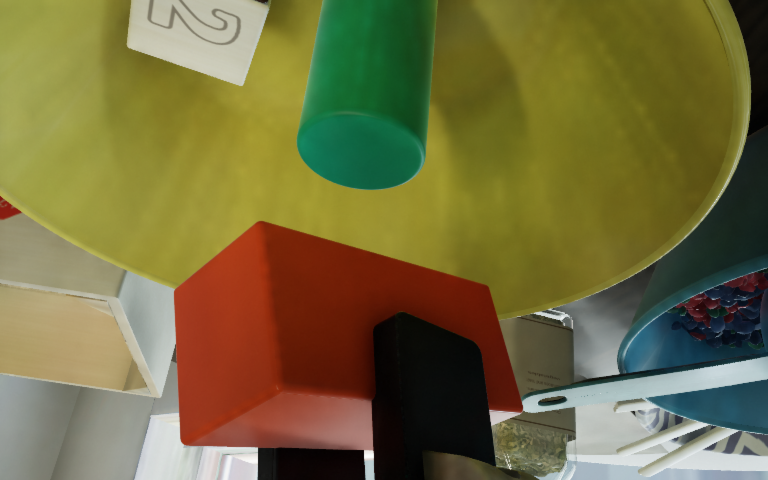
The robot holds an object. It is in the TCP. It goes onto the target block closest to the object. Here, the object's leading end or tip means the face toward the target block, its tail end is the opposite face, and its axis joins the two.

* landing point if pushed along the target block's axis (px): (360, 165)
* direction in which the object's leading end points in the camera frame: [-0.17, -0.86, 0.48]
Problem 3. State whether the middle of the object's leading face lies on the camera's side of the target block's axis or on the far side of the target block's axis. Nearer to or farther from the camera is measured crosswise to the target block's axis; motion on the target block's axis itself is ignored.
far side
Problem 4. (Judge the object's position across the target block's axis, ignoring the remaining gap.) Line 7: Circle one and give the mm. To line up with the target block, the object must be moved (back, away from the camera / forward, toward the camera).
Forward, toward the camera, 3.6 mm
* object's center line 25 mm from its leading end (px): (362, 405)
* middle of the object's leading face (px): (342, 284)
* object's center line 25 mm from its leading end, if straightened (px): (324, 406)
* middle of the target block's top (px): (360, 155)
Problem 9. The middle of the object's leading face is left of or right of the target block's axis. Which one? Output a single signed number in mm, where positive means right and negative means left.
0.4
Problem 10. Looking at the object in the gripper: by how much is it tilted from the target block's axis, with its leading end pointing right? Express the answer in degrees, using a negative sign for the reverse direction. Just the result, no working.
-16
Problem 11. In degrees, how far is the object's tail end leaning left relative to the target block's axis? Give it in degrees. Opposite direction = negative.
-16
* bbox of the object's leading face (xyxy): [170, 214, 489, 330]
